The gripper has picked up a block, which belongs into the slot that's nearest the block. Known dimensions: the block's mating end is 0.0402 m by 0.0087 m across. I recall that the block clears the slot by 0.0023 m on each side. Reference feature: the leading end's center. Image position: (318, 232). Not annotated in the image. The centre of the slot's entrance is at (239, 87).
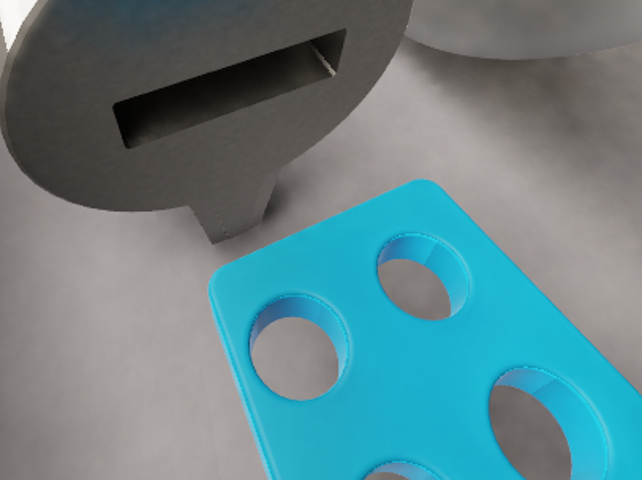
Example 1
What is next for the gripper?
Swing the block's back end 2° left and 5° farther from the camera, pivoting on its leading end. Move the block 2.4 mm closer to the camera. Then push it straight in.

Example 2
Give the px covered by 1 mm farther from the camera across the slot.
3.2

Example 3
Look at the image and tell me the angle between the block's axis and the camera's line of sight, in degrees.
68

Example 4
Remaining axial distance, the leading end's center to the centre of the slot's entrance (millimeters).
29.5 mm

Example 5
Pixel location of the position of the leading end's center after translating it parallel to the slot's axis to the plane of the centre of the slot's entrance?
(237, 97)
